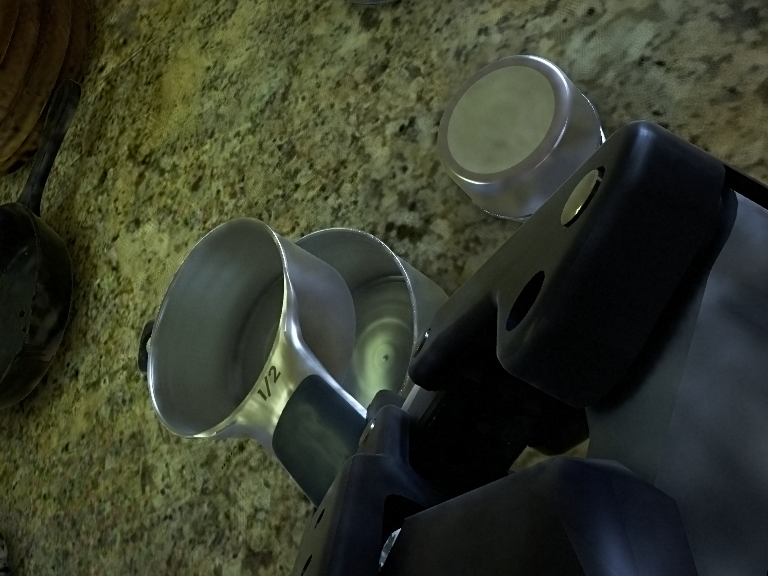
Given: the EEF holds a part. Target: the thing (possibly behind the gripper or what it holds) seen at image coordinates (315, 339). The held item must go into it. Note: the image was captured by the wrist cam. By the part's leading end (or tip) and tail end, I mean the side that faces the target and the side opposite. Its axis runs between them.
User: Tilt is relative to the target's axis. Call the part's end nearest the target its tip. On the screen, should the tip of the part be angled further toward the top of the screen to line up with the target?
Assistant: Yes

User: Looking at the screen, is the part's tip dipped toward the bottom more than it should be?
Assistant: Yes

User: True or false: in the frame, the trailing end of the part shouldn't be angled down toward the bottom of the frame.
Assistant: False

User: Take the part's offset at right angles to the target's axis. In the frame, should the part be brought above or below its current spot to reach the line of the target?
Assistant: Above

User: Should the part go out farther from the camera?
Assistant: No

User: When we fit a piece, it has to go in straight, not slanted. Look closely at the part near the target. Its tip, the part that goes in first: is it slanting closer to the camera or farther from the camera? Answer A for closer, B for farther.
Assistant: A
